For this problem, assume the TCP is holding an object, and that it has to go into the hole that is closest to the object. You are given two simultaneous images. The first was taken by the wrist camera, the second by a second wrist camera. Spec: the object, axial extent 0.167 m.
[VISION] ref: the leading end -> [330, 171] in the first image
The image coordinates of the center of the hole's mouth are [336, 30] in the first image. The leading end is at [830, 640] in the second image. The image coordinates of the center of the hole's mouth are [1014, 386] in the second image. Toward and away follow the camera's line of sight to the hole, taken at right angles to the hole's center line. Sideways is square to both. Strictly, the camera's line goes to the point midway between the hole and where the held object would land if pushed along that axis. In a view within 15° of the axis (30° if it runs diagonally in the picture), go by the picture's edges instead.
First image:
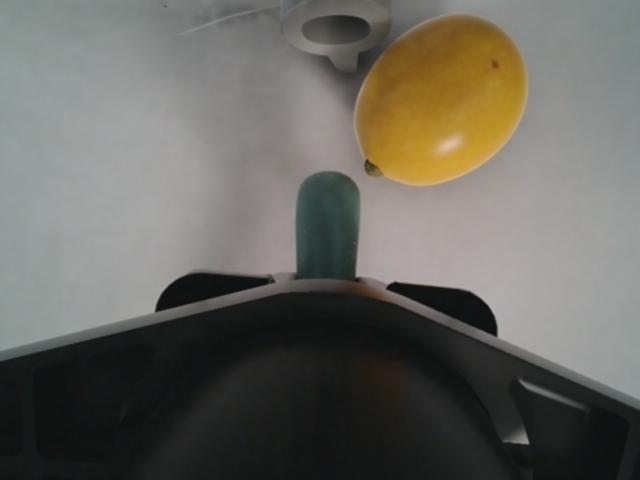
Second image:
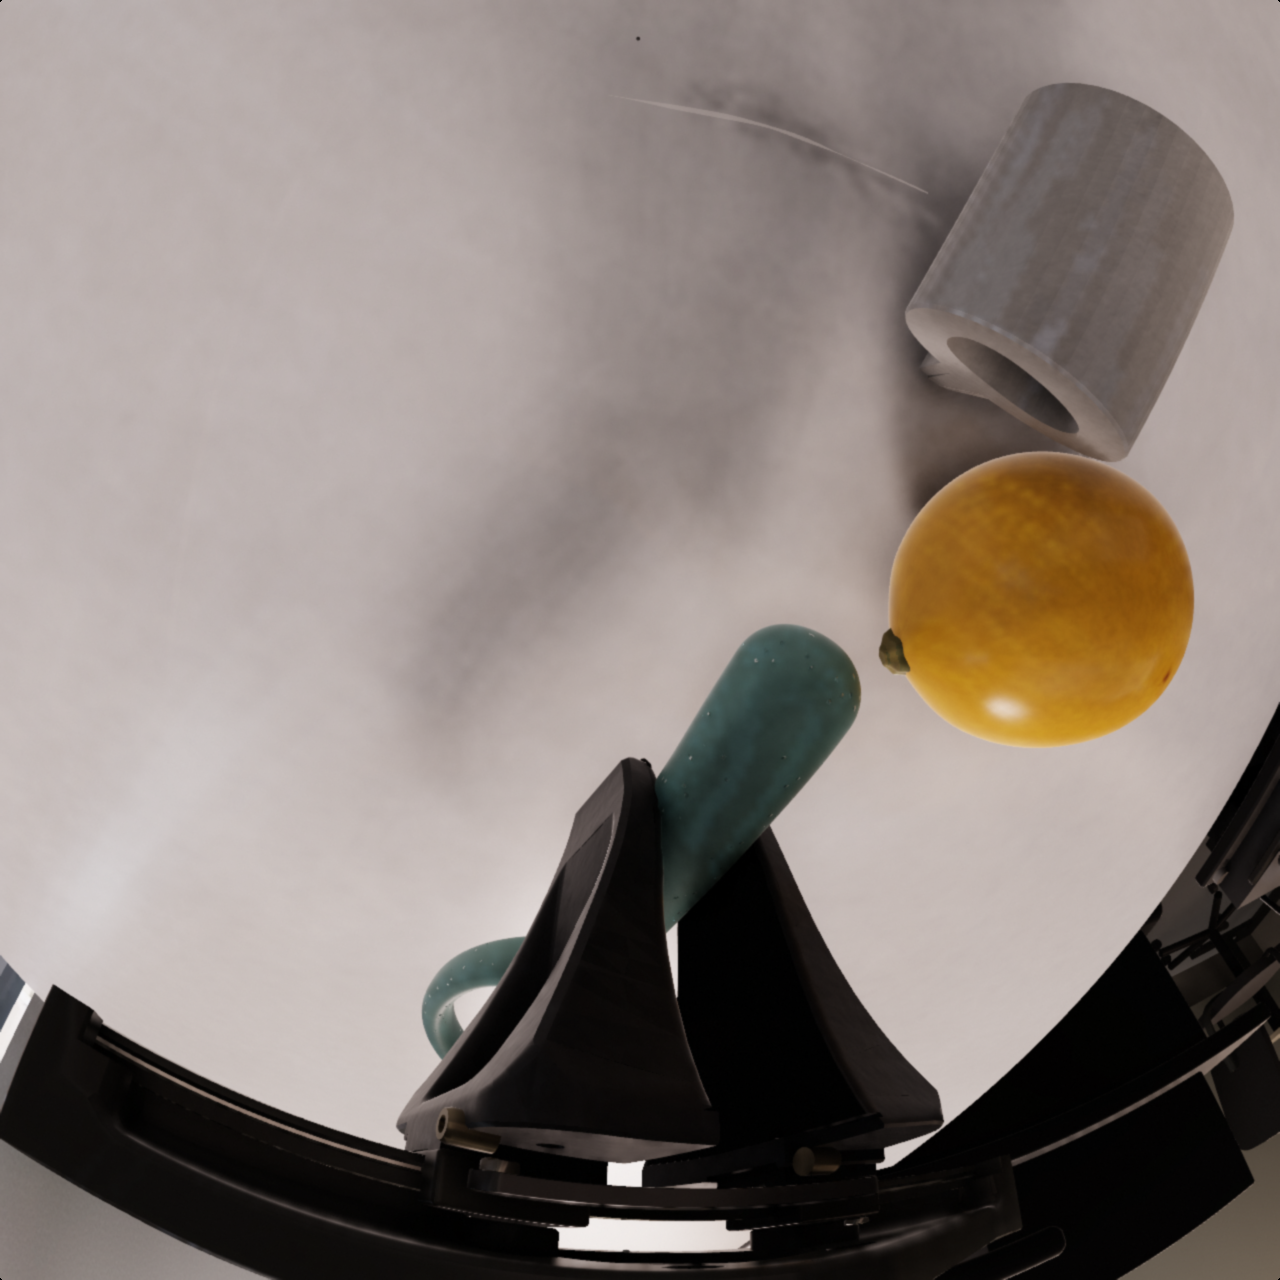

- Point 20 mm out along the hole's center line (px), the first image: [336, 85]
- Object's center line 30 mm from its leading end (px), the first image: [325, 250]
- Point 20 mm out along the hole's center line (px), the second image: [952, 490]
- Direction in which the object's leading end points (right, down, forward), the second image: [0.51, -0.79, -0.33]
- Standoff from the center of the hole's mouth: 51.5 mm
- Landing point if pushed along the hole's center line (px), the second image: [998, 376]
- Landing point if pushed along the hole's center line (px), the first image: [330, 34]
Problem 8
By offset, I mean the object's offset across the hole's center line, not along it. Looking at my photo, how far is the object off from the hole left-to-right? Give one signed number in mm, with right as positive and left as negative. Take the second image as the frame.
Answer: -3.0 mm
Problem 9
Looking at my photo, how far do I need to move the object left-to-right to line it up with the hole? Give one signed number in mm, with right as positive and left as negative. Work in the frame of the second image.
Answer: +3.0 mm
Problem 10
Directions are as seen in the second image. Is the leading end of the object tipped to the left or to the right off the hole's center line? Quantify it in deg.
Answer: Right, 1°
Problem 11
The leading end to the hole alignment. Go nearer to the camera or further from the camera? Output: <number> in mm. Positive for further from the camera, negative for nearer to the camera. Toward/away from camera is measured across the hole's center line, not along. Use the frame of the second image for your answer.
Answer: -0.9
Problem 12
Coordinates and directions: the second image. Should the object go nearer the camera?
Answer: Yes
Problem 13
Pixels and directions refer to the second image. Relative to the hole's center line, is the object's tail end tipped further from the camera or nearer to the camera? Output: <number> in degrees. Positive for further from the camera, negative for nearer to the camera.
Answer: -5
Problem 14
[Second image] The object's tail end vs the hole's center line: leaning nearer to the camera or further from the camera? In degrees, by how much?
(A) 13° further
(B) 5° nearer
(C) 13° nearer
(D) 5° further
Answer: B
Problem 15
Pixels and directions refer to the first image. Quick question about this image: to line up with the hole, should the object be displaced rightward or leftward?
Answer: It should be displaced rightward.
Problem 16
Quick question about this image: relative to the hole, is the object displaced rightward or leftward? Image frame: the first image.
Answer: It's displaced leftward.
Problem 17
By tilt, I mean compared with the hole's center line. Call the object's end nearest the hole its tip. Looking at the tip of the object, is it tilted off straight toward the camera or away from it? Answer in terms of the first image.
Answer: Away
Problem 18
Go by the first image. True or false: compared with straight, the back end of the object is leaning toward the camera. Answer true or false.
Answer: true
